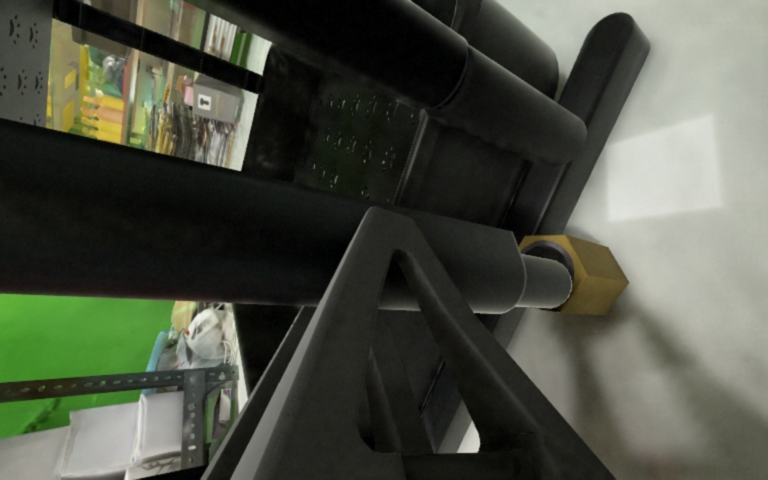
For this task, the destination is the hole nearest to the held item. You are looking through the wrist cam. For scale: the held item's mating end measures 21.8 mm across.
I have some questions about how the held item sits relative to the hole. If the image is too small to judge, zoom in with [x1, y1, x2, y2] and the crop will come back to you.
[440, 170, 680, 410]
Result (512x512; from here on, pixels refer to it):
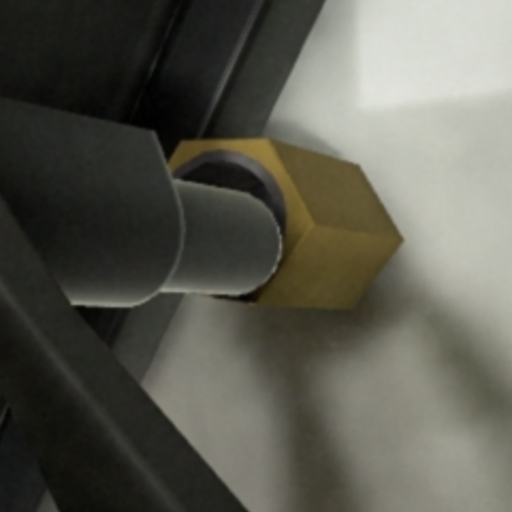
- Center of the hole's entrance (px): [215, 217]
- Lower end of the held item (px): [232, 242]
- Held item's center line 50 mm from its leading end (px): [53, 221]
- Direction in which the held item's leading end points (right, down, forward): [0.86, 0.14, 0.48]
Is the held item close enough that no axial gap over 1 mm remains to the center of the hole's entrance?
No
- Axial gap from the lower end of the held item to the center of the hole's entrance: 9 mm
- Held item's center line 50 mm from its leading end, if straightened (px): [69, 221]
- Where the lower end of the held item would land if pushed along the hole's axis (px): [254, 245]
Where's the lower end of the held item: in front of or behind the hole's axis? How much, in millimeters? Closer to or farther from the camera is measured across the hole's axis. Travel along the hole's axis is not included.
In front, 10 mm
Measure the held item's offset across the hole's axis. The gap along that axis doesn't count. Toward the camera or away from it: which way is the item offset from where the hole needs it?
Toward
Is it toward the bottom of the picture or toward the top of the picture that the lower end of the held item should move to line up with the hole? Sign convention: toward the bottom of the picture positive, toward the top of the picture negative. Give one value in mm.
-5
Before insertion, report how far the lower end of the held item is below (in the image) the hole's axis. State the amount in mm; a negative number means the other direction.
5
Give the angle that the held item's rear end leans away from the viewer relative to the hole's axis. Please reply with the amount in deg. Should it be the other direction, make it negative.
4
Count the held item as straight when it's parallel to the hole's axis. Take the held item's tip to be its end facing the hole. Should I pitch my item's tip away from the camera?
Yes.
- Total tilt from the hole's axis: 4°
